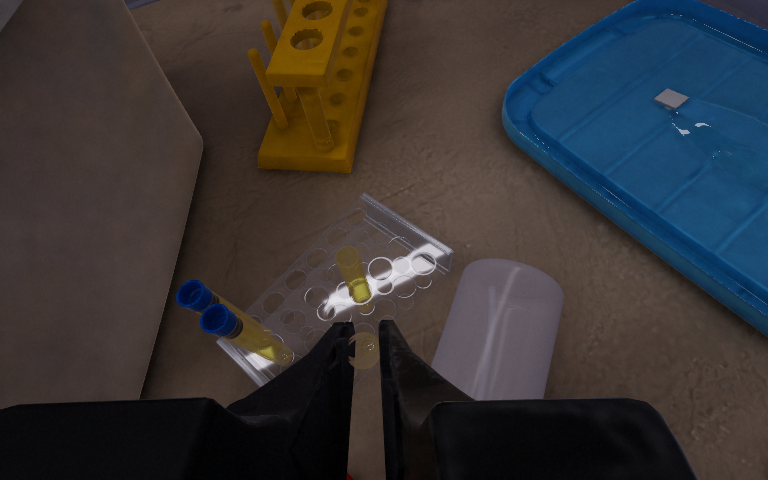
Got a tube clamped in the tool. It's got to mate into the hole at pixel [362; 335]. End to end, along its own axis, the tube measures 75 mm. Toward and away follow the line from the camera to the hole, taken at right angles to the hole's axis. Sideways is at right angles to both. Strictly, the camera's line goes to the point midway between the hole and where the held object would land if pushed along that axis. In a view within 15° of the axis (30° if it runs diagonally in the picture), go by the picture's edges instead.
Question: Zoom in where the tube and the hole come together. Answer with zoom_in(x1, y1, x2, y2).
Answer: zoom_in(300, 290, 420, 410)
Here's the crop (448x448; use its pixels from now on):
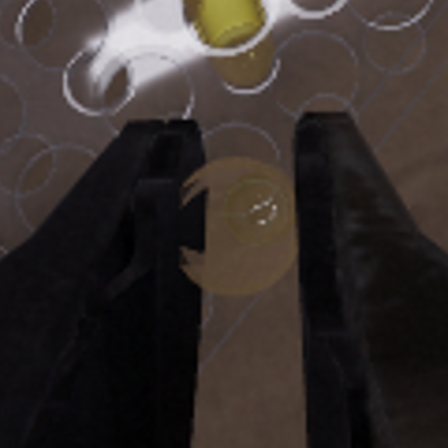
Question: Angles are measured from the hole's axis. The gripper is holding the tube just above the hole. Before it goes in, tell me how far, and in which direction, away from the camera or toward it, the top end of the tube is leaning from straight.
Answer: 16 degrees, toward the camera
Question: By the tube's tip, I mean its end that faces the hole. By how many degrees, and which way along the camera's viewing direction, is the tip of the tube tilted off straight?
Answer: 16° away from the camera
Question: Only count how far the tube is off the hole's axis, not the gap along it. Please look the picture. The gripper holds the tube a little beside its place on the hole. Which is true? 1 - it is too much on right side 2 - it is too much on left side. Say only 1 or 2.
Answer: 1
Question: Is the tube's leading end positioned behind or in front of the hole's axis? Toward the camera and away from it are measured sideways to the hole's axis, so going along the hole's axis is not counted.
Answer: In front
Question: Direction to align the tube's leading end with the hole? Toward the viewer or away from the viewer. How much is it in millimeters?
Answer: Away, 10 mm
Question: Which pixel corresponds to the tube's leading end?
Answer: (261, 207)
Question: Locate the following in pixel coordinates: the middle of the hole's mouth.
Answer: (233, 168)
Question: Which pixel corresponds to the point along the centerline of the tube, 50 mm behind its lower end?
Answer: (247, 217)
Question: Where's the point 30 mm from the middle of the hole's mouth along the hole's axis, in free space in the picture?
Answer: (204, 107)
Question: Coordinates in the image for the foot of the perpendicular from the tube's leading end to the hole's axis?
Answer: (223, 148)
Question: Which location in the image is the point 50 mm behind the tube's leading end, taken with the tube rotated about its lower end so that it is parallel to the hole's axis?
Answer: (209, 95)
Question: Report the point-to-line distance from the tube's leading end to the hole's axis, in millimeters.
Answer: 10 mm
